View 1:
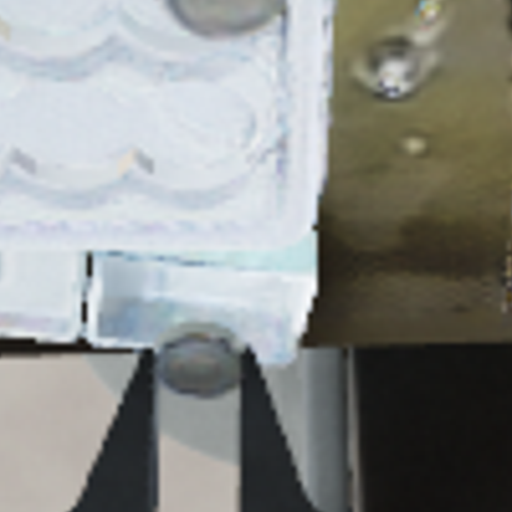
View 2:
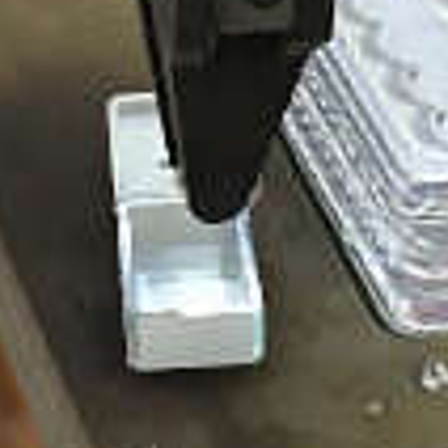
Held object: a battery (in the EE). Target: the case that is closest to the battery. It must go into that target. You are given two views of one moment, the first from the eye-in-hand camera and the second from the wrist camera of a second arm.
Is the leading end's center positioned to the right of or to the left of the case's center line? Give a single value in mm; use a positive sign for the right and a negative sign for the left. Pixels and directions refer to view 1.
+0.3
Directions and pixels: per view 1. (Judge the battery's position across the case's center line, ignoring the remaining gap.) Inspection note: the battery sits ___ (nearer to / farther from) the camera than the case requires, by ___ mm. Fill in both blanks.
Nearer to, 3.9 mm
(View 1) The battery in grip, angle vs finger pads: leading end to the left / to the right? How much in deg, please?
Hard to tell from this view: probably between 22° left and 23° right. A closer look or another angle would help.
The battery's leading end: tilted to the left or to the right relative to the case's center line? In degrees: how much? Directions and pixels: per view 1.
1° left
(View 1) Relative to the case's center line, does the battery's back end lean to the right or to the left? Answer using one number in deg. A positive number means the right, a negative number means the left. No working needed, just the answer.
+1
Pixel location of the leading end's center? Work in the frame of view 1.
(199, 349)
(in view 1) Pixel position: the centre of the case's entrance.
(198, 310)
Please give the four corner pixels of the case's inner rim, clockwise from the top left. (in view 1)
(104, 256), (307, 281), (283, 360), (94, 338)
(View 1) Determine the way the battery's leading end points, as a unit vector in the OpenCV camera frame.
[-0.02, -0.76, 0.65]
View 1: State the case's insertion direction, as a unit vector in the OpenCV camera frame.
[0.00, -0.79, 0.61]
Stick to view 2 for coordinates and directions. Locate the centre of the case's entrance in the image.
(188, 254)
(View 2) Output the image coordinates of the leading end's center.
(216, 193)
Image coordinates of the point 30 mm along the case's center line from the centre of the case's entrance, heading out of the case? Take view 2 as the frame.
(186, 65)
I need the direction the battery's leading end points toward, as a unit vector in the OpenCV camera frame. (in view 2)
[-0.08, 0.88, 0.47]
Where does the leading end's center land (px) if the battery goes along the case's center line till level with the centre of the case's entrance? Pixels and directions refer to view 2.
(217, 251)
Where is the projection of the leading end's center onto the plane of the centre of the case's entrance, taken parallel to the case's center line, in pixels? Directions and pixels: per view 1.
(201, 289)
